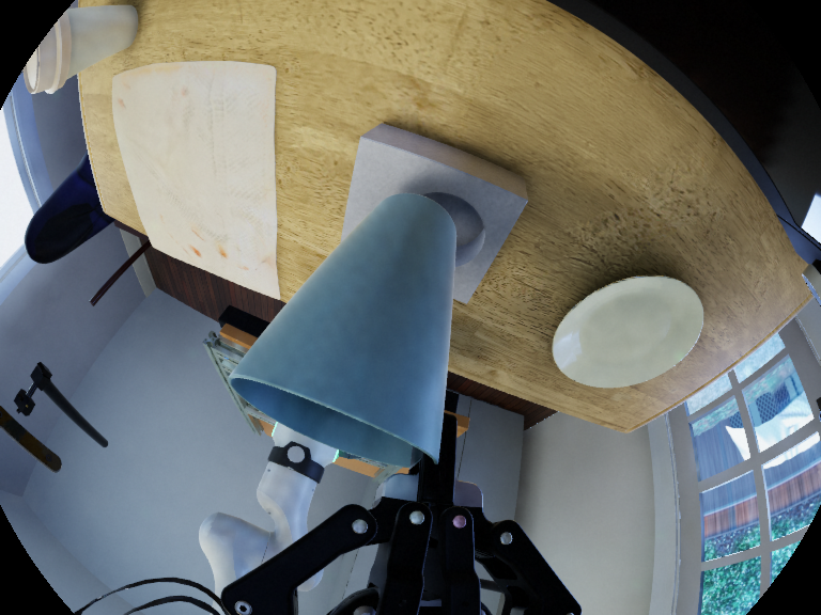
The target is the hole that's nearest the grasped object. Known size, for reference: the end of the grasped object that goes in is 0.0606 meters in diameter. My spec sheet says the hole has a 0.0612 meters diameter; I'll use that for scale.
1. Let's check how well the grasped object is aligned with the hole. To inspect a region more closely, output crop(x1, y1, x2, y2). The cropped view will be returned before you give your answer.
crop(180, 20, 640, 480)
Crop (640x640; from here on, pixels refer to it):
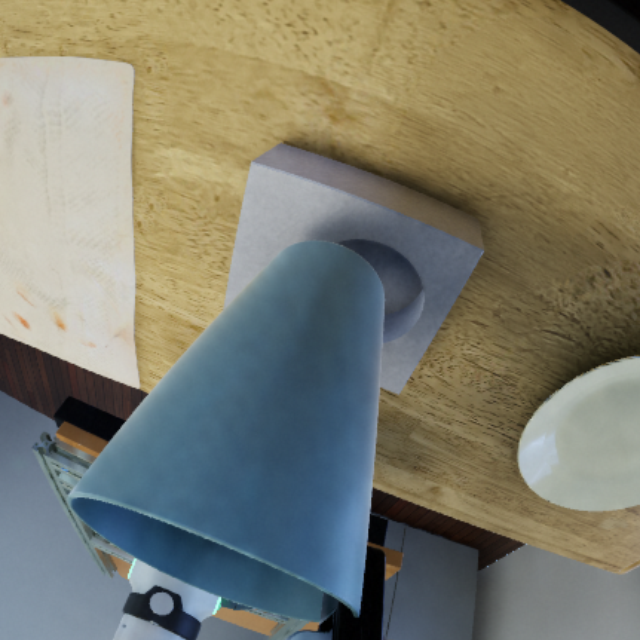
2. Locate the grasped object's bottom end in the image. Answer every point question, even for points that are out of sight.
[325, 289]
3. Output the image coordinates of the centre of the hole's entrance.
[362, 295]
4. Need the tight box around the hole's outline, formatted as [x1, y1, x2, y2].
[303, 239, 423, 344]
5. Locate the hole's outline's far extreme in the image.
[343, 339]
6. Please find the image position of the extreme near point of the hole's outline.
[384, 244]
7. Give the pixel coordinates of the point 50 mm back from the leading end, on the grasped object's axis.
[289, 372]
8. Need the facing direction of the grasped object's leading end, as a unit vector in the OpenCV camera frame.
[0.27, -0.77, 0.58]
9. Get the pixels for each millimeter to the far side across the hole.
1.7
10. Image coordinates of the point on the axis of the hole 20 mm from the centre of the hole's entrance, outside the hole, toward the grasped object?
[355, 317]
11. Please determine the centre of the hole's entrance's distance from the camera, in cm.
21.9 cm
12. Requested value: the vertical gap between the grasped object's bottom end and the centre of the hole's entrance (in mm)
24 mm
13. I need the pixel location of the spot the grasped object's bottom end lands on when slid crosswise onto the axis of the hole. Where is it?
[354, 321]
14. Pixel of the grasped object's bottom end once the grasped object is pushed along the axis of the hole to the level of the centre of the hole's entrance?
[337, 265]
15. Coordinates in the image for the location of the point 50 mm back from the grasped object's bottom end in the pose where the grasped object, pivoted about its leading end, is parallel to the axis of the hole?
[293, 360]
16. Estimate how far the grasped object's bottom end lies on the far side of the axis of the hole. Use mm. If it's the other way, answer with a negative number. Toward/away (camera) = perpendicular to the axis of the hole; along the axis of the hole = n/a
-11
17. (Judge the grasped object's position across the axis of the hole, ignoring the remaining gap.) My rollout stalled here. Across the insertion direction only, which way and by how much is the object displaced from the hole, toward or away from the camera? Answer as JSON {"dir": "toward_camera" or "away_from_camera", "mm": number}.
{"dir": "toward_camera", "mm": 11}
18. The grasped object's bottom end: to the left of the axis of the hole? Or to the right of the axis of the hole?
Left
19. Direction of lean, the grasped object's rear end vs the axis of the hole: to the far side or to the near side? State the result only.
Far side
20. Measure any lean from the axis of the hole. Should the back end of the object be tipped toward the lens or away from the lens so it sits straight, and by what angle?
Toward the lens, 8°
